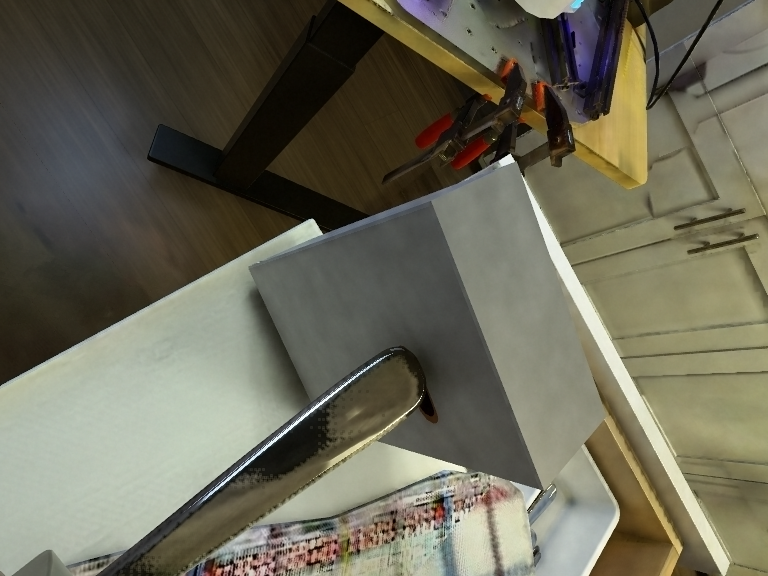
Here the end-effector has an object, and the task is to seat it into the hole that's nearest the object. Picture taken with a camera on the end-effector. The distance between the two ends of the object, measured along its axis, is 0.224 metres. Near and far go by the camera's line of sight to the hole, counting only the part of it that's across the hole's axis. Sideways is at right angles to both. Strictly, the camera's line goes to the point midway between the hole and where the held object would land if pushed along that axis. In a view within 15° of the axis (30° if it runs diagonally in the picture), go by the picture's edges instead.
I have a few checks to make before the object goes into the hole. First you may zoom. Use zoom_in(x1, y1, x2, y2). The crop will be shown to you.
zoom_in(220, 260, 520, 560)
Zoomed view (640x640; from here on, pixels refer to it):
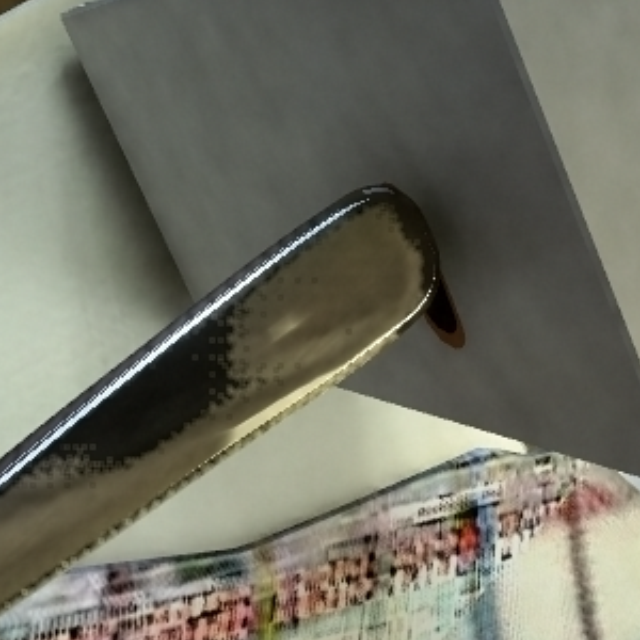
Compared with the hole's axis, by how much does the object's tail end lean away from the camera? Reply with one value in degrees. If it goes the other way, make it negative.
4.6
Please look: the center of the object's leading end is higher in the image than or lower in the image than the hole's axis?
higher
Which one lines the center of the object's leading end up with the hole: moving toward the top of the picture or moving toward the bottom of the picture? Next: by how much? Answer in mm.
down, 3.7 mm
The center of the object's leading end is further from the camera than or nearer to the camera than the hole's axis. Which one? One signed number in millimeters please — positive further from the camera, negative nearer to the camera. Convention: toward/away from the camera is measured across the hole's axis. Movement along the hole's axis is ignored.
-9.2
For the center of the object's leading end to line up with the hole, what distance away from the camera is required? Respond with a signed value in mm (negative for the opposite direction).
9.2
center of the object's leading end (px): x=426, y=226
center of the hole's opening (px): x=419, y=266
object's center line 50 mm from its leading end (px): x=88, y=475
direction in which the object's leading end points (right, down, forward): [0.75, -0.45, 0.49]
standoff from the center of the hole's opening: 1.1 mm
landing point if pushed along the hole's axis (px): x=432, y=221
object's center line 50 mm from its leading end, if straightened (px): x=93, y=469
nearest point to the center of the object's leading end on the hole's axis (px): x=414, y=270
